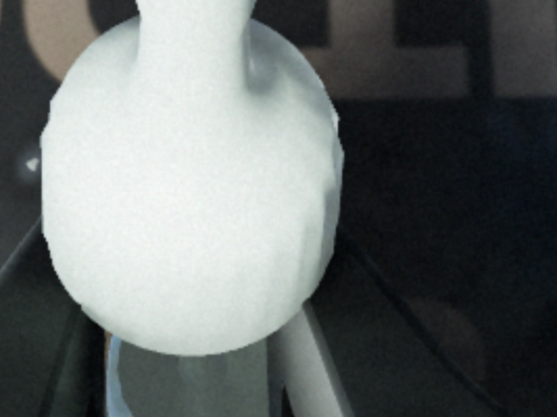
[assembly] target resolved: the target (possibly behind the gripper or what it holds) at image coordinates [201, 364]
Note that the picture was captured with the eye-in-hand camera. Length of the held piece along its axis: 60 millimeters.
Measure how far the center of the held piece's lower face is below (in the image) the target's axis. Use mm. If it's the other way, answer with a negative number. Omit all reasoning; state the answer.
-7
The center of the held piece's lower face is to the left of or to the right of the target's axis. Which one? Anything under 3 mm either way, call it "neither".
neither
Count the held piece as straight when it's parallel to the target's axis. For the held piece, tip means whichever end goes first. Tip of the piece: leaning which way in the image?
Left
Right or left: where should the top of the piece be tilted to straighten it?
left
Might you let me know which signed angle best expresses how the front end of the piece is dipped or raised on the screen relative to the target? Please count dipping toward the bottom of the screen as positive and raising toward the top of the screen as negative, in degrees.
+16°
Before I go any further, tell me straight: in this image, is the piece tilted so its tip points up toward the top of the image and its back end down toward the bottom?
No
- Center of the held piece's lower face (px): (189, 217)
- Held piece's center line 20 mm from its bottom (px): (194, 53)
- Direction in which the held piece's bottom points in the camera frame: [0.03, 0.53, 0.85]
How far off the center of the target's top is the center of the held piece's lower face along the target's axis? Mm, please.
Can't tell exactly from nearly end-on: roughly 24 to 37 mm. A side view would help.
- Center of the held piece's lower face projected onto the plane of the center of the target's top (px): (208, 268)
